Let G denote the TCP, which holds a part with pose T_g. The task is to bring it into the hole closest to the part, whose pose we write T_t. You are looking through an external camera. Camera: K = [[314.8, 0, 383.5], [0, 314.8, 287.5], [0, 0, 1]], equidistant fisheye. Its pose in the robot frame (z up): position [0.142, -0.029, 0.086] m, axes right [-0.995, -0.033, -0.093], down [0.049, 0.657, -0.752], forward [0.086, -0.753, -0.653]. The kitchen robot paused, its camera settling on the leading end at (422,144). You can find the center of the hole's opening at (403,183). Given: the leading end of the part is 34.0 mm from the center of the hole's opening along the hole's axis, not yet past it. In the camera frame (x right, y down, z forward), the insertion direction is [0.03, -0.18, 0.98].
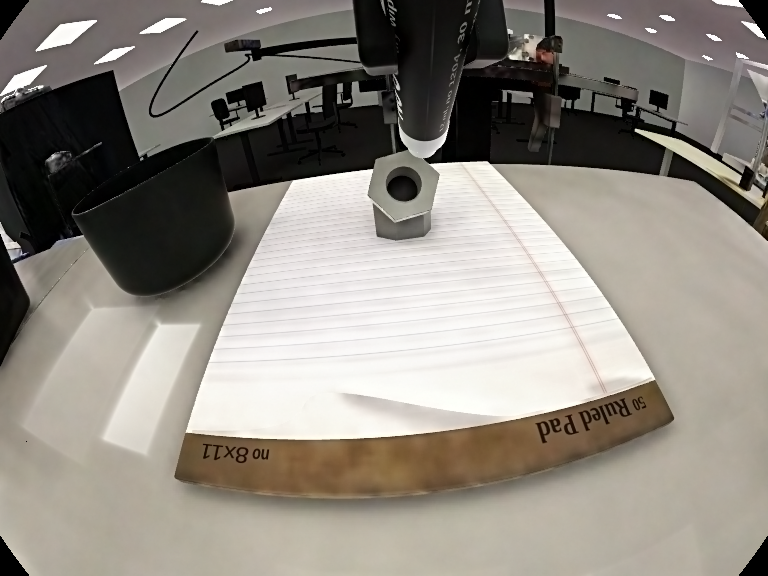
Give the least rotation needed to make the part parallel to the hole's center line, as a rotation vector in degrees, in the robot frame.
[-6, -2, 3]

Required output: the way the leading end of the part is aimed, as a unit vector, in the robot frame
[-0.01, -0.80, -0.60]

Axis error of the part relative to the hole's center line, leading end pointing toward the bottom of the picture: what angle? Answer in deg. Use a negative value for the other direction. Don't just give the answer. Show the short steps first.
Leading end at (422,144)
50 mm back along its center line: (426,75)
If it were straight, that would be at (440,93)
The difference has a component of 17.4 px toward the top of the picture
At about 3.35 px/mm, that's 17.4 / 3.35 = 5.2 mm
Its tail end leans asin(5.2 / 50) = 6° that way, so its leading end points toward the bottom of the picture
Final answer: 6

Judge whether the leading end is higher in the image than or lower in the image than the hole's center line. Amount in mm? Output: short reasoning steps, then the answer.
Leading end at (422,144), hole at (403,183)
Gap along the axis ≈ 34.0 mm
Pushed straight in, it lands at (416,162)
Its miss has a component of 21.6 px toward the top of the picture
Scale that way ≈ 1.92 px/mm
Offset = 21.6 / 1.92 = 11.3 mm
Final answer: 11.3 mm higher

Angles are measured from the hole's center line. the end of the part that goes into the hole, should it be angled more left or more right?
left

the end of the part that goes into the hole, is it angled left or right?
right

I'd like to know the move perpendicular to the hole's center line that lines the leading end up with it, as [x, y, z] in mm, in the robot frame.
[7.0, 5.8, -9.2]

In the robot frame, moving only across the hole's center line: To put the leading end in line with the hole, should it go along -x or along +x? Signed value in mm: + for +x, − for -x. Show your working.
Move right ≈ -6.3 mm, along [-1.00, -0.01, -0.08]
Move toward the bottom of the picture ≈ 11.3 mm, along [0.06, 0.51, -0.86]
x: -6.3 × -1.0 + 11.3 × 0.06 = 7.0 mm
Final answer: 7.0

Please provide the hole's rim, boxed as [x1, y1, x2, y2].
[385, 166, 421, 201]

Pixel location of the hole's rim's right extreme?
(421,184)

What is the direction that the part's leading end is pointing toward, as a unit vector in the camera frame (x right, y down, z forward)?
[0.09, -0.08, 0.99]

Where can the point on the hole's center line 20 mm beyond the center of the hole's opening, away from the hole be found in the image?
(405,177)

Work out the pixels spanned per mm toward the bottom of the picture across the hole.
1.9

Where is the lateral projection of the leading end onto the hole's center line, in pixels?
(406,171)

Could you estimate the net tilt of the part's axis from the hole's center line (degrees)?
7
